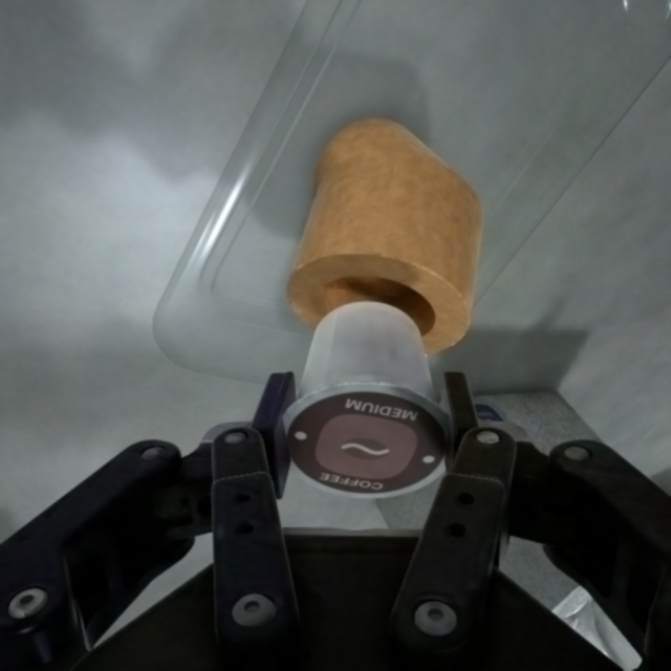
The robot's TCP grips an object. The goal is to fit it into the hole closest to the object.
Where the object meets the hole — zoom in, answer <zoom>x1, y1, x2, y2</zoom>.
<zoom>200, 220, 500, 520</zoom>
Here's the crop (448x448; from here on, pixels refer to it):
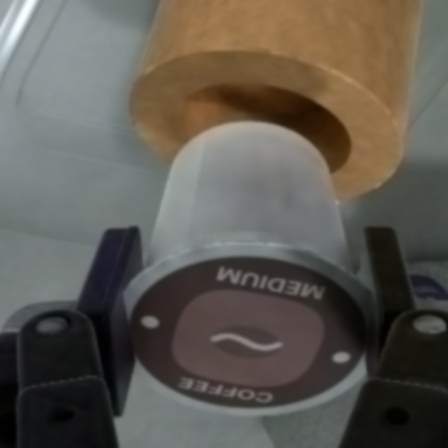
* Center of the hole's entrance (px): [262, 136]
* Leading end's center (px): [249, 184]
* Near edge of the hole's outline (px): [273, 86]
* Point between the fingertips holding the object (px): [248, 264]
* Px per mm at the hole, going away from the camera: 2.3
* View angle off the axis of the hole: 58 degrees
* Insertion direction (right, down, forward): [0.22, -0.85, 0.48]
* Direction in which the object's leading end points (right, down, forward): [0.05, -0.65, 0.75]
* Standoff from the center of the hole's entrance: 13.1 mm
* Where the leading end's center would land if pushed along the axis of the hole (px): [260, 135]

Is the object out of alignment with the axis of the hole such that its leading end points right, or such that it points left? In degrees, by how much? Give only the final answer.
Left, 8 degrees

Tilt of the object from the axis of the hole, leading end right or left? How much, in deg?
Left, 8 degrees

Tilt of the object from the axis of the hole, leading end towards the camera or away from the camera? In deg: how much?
Away, 20 degrees

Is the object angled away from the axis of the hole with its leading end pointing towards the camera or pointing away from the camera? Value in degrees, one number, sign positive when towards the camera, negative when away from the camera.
-20
